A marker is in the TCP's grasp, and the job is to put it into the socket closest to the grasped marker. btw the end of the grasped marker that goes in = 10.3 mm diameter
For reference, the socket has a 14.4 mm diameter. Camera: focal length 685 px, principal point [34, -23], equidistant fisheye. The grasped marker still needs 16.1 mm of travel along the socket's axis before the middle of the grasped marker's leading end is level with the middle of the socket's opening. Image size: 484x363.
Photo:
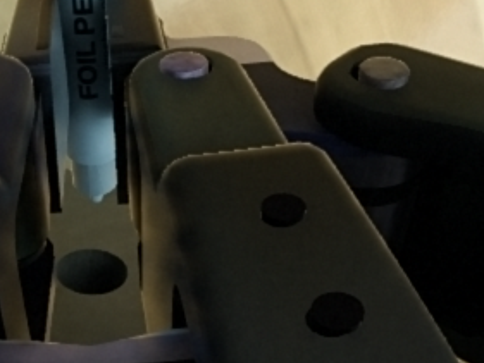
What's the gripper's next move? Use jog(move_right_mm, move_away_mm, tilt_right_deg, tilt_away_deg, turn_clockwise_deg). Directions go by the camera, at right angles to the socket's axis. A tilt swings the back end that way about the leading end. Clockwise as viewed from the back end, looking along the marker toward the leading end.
jog(0.0, -2.0, 4, 14, 0)
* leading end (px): [96, 200]
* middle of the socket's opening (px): [91, 271]
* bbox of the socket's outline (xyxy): [55, 249, 127, 294]
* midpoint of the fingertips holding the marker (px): [85, 25]
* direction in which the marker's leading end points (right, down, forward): [0.10, 0.87, 0.49]
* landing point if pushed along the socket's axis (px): [92, 264]
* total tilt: 15°
